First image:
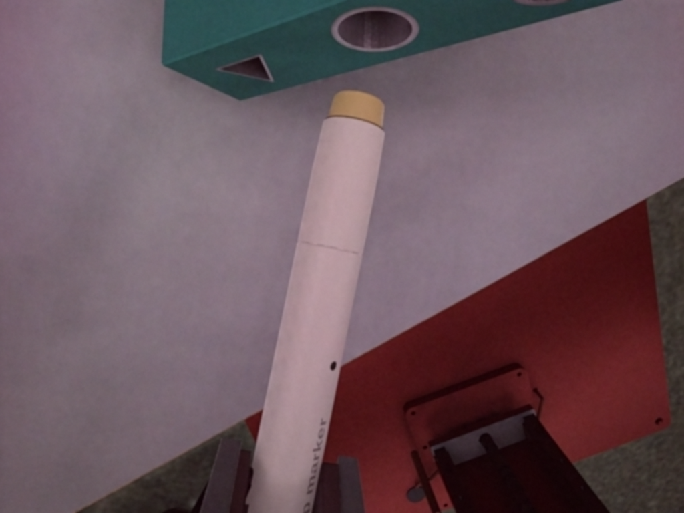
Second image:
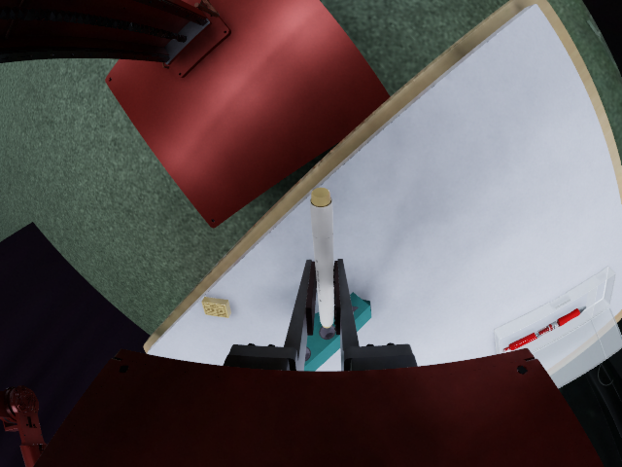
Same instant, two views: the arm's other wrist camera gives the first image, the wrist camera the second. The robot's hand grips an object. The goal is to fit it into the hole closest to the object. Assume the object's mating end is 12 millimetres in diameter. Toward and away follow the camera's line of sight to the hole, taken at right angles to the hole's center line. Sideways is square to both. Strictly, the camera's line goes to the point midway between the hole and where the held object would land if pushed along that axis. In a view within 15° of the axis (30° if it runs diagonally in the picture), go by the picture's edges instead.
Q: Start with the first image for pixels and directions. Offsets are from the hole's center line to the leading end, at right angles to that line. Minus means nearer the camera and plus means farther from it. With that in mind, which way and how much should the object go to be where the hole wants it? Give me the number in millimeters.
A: -3.0 mm
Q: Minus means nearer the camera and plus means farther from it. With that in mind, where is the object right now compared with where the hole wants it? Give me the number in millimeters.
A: +3.0 mm
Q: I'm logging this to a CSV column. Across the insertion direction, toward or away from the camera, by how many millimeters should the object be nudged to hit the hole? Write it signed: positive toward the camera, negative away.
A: 3.0
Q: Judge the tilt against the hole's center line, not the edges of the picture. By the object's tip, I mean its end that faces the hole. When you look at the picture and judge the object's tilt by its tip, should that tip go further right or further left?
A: The tip should go further left.
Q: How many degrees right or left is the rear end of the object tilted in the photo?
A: 10.0° left.
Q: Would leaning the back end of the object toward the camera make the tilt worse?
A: No
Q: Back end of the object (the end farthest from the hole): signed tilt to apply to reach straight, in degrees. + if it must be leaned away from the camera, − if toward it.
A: -2.1°
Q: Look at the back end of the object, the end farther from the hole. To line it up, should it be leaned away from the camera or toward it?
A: Toward it
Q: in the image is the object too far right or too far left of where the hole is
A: too far left
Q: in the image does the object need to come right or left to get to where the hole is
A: right
